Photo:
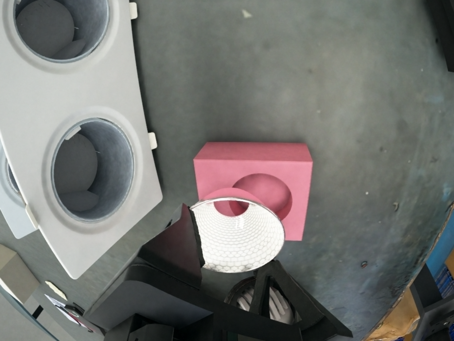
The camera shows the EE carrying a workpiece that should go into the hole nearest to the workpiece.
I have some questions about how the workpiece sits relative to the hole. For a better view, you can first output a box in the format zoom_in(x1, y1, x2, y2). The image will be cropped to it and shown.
zoom_in(150, 120, 360, 330)
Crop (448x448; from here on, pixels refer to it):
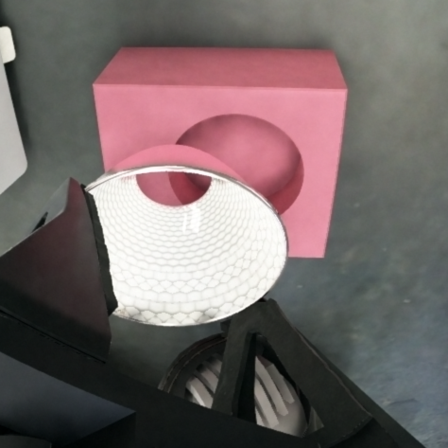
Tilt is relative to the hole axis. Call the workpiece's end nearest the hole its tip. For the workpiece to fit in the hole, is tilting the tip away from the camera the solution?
Yes
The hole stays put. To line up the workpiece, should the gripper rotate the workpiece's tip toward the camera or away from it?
Rotate the tip 2.7° away from the camera.
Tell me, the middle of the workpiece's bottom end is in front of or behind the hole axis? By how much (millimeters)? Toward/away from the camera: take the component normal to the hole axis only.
2 mm in front
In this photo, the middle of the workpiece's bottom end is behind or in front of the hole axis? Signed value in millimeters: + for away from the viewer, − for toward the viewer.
-2
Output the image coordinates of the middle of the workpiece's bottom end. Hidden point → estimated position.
[173, 178]
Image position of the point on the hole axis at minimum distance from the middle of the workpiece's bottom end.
[233, 193]
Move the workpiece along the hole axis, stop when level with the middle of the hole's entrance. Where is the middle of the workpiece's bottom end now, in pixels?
[179, 160]
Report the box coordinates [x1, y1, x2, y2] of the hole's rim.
[167, 114, 303, 227]
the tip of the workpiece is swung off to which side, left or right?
left
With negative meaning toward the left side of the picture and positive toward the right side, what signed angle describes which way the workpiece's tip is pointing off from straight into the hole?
-8.7°
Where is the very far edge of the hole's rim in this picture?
[222, 226]
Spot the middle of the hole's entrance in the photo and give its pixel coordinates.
[235, 175]
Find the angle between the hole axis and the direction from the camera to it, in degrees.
34.3
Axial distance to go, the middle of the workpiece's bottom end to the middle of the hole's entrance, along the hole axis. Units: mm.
12 mm
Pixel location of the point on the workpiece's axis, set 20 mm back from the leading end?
[172, 214]
